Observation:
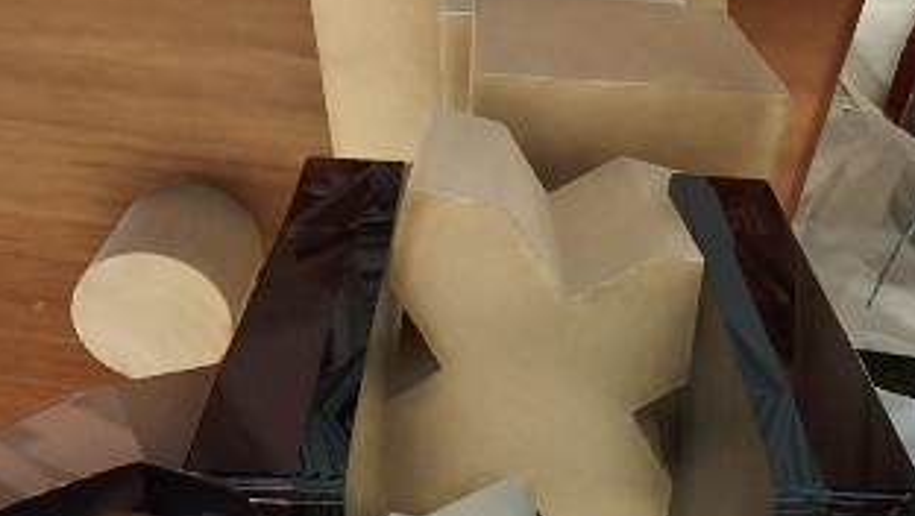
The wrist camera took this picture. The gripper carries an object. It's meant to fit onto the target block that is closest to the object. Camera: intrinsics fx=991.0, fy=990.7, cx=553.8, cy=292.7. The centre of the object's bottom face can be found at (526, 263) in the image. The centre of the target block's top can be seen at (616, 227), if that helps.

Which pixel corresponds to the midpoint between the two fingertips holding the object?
(530, 274)
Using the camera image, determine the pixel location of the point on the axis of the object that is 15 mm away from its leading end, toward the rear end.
(532, 331)
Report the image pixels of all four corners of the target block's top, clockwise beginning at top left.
(471, 71), (797, 93), (737, 356), (457, 345)
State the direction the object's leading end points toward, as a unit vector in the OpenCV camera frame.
[-0.06, -0.38, 0.92]
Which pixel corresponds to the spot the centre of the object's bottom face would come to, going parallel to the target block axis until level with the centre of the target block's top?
(523, 235)
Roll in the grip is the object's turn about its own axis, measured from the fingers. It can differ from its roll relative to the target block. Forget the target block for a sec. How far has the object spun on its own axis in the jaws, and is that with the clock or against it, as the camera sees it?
12 degrees with the clock
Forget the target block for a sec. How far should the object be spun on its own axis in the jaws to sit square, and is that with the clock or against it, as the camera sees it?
12 degrees against the clock
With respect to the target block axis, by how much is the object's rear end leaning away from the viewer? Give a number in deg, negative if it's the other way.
-9
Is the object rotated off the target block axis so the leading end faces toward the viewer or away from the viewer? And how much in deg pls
9° away
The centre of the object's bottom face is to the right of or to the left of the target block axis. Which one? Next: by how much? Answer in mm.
8.9 mm left
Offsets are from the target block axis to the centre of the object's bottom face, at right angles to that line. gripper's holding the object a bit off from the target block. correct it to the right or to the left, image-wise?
to the right
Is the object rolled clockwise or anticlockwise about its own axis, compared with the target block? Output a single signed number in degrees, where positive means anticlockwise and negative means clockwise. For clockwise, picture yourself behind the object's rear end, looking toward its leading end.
-11
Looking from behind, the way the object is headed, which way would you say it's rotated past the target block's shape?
Clockwise.
